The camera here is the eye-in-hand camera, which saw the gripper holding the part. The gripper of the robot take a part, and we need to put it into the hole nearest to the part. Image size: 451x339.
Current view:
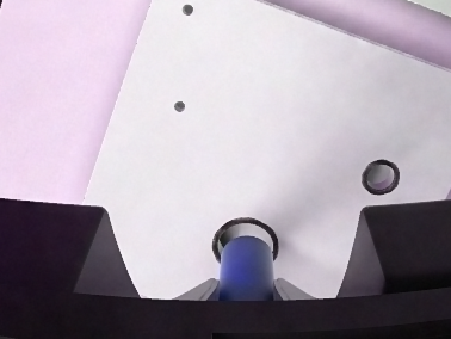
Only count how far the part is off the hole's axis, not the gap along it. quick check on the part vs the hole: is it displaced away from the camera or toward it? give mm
toward the camera, 2.1 mm
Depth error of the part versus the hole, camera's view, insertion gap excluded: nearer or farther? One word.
nearer
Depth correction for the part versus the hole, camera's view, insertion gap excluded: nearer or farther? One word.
farther
